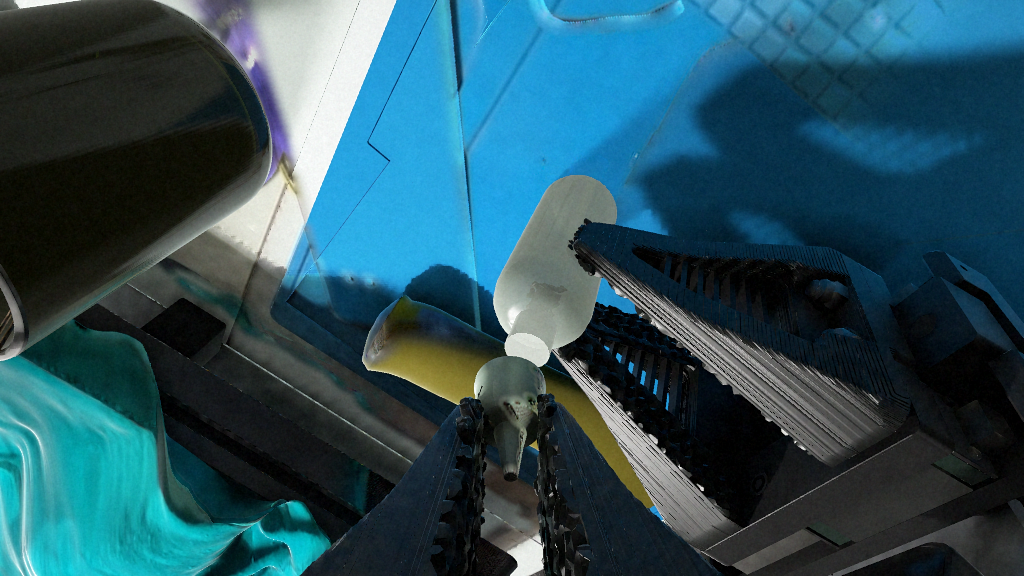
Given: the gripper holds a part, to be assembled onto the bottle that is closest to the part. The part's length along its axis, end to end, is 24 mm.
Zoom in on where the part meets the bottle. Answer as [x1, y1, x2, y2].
[290, 276, 590, 576]
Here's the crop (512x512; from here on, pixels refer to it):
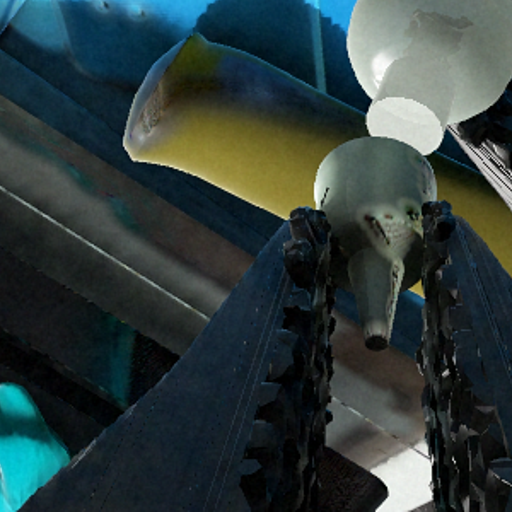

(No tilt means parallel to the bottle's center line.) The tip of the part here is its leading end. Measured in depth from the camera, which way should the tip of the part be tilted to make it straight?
Toward the camera

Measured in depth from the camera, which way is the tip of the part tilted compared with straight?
Away from the camera

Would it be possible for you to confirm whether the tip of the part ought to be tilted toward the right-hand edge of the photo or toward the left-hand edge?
It ought to be tilted toward the right-hand edge.

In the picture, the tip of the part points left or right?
left

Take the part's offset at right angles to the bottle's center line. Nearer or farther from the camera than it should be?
nearer

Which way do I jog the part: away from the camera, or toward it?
away

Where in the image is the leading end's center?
[375, 185]

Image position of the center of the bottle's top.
[404, 127]

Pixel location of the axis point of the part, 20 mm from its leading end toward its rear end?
[375, 312]

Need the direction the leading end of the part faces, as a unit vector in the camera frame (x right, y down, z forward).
[0.00, -0.48, 0.88]

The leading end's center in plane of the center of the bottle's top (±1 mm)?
No

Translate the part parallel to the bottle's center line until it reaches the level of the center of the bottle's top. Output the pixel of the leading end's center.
[404, 110]

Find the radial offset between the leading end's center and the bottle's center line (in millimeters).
3.2 mm
